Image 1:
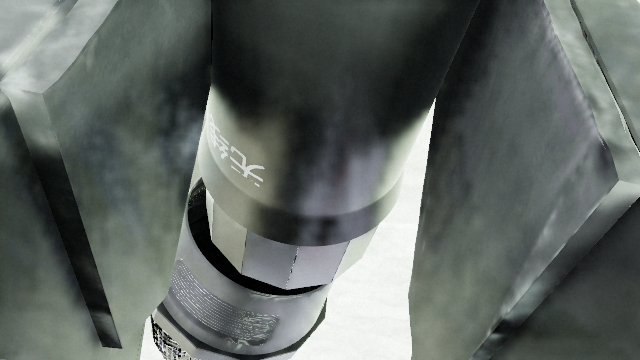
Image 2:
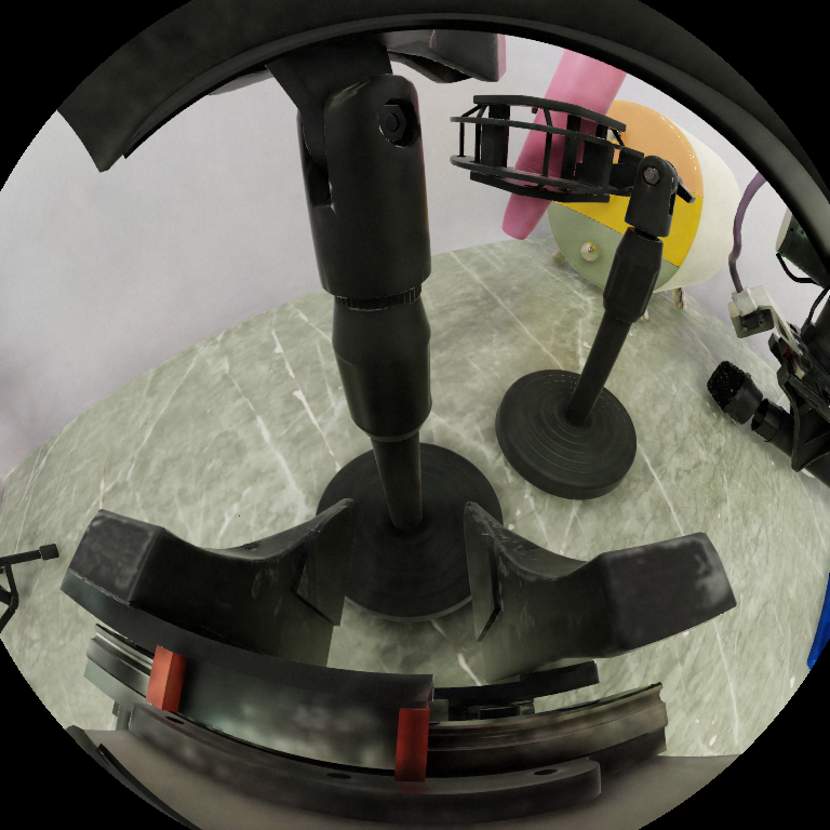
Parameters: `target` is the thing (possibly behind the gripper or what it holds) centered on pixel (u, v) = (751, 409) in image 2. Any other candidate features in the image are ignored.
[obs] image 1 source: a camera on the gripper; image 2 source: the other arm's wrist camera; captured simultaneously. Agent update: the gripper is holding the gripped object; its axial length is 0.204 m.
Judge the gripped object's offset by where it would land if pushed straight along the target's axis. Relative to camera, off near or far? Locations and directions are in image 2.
Near

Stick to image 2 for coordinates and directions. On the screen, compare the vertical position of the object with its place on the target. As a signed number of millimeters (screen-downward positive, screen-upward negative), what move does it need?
+2.5 mm

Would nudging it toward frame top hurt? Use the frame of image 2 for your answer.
Yes

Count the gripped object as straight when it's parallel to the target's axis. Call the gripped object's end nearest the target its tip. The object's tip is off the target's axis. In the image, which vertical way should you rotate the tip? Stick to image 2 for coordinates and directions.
Up

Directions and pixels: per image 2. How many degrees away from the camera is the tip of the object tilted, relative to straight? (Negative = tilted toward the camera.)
-8°

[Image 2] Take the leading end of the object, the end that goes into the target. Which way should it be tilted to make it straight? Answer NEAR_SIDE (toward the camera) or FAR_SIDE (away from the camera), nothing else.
FAR_SIDE
